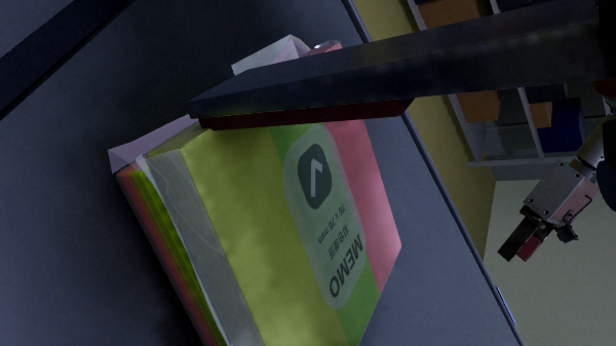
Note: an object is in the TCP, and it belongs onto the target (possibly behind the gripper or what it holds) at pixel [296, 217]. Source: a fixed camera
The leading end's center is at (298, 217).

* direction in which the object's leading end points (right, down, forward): [-0.88, 0.13, 0.46]
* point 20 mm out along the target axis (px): (352, 218)
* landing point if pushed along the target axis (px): (280, 217)
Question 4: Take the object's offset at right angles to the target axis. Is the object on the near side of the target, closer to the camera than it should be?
Yes
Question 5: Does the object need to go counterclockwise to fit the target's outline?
Yes
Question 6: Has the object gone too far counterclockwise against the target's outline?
No
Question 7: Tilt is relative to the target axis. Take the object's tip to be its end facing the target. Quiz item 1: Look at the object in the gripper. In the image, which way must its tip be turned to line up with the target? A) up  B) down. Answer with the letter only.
A
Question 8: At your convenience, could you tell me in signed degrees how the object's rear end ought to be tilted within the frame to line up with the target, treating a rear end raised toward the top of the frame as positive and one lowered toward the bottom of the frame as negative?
-3°
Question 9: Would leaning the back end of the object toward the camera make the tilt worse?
No
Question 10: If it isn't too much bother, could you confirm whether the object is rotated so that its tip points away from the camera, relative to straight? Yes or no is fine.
No
